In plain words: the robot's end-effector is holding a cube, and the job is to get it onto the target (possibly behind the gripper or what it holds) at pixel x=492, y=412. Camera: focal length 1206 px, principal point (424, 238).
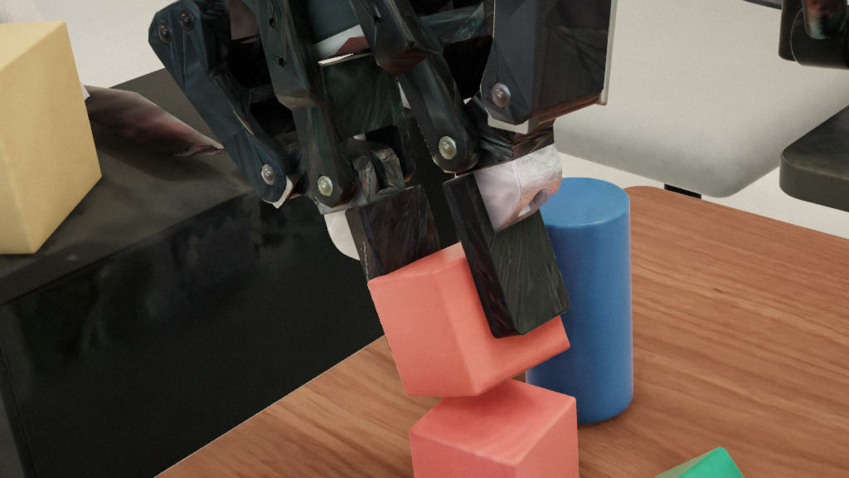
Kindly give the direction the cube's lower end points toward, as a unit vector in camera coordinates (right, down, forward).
[0.32, 0.94, 0.09]
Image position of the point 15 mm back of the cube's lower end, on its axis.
(467, 312)
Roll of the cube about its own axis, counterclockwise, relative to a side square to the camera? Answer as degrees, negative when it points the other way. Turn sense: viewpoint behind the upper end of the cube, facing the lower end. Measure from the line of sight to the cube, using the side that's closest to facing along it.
+34
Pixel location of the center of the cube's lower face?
(487, 373)
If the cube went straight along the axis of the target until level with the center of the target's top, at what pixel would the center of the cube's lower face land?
(490, 408)
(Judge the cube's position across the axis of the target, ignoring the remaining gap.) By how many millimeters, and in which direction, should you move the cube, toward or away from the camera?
1.9 mm toward the camera
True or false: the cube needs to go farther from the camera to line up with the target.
False
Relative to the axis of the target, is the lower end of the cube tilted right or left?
Right
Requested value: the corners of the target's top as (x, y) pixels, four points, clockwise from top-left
(406, 429), (473, 365), (578, 396), (514, 466)
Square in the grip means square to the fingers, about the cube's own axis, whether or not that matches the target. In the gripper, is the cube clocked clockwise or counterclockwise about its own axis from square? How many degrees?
12° clockwise
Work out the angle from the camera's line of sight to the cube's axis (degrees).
78
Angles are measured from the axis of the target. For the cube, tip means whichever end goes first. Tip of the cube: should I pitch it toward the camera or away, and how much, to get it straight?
Away, 21°
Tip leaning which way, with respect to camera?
Toward the camera.
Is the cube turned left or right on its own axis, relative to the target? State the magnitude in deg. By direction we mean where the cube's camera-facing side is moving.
16° left
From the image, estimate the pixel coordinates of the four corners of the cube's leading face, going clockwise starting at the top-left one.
(405, 397), (498, 351), (572, 347), (476, 397)
